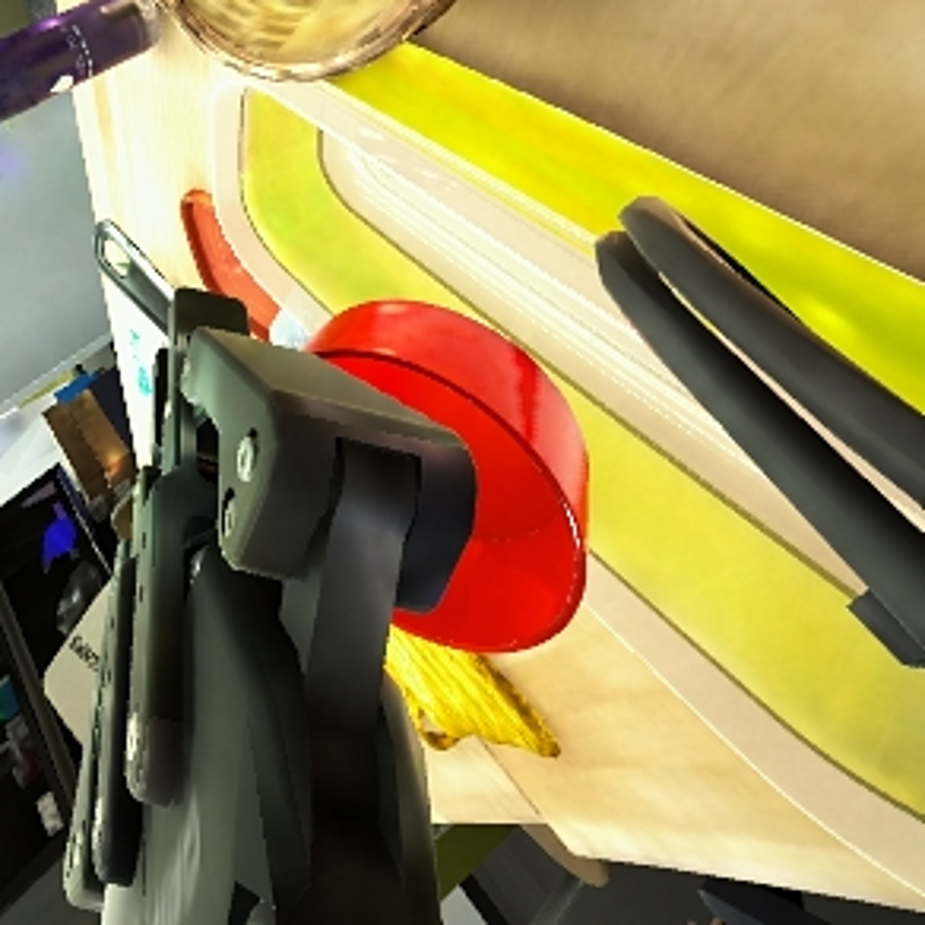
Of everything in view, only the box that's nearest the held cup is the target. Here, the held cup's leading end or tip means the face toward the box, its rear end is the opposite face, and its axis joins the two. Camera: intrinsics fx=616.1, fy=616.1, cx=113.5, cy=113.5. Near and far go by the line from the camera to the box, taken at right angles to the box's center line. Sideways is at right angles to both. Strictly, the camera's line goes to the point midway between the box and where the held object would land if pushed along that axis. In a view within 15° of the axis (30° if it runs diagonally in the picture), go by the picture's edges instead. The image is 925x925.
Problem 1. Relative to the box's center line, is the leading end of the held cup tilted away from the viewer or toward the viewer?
away

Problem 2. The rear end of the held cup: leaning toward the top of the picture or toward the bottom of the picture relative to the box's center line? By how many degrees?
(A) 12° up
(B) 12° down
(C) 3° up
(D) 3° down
B
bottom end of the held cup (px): (429, 417)
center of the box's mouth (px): (475, 377)
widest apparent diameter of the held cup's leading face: 309 px
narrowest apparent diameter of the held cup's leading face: 206 px
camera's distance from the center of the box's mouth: 22.2 cm
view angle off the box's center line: 58°
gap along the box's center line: 20.0 mm
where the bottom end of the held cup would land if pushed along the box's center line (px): (474, 376)
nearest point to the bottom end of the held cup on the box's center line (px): (431, 418)
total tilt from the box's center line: 30°
